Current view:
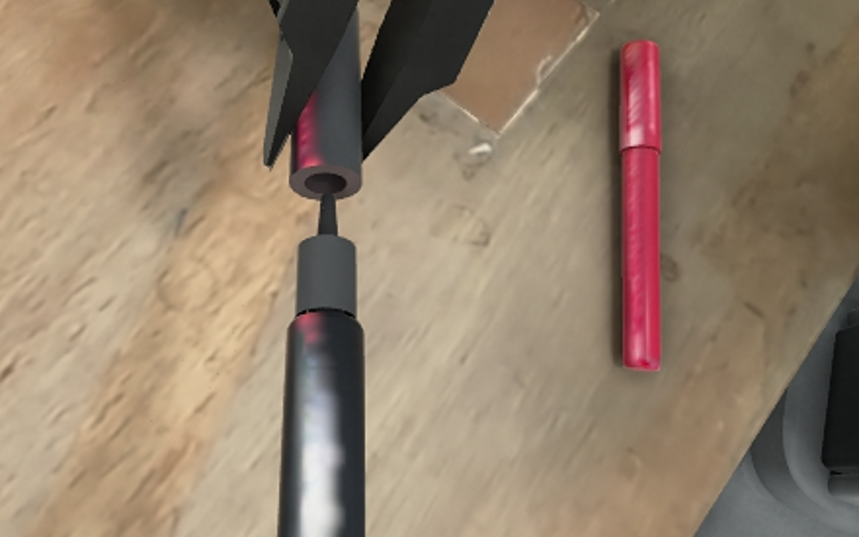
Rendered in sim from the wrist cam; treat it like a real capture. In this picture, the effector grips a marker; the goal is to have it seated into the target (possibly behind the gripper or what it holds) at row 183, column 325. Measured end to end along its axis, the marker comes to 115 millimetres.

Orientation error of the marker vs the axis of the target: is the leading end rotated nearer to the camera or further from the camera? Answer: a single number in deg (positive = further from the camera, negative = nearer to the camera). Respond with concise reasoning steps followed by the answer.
If it were straight, the marker would be seen about 61° from end-on
It's seen about 58° from end-on
Its back end leans 61 - 58 = 3° nearer to the camera, so its leading end points further from the camera
Final answer: 3
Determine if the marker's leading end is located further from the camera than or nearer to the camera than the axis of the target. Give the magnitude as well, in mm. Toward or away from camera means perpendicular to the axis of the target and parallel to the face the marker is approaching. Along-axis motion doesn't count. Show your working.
Leading end at [328, 196], target at [325, 183]
Gap along the axis ≈ 3.1 mm
Pushed straight in, it lands at [328, 183]
Its miss has a component of 0.3 px nearer to the camera
Scale that way ≈ 2.37 px/mm
Offset = 0.3 / 2.37 = 0.1 mm
Final answer: nearer, 0.1 mm
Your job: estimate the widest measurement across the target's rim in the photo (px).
43 px
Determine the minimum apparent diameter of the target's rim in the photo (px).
21 px
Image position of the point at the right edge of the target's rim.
[347, 183]
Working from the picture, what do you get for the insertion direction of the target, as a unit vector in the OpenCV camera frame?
[0.01, -0.85, 0.53]
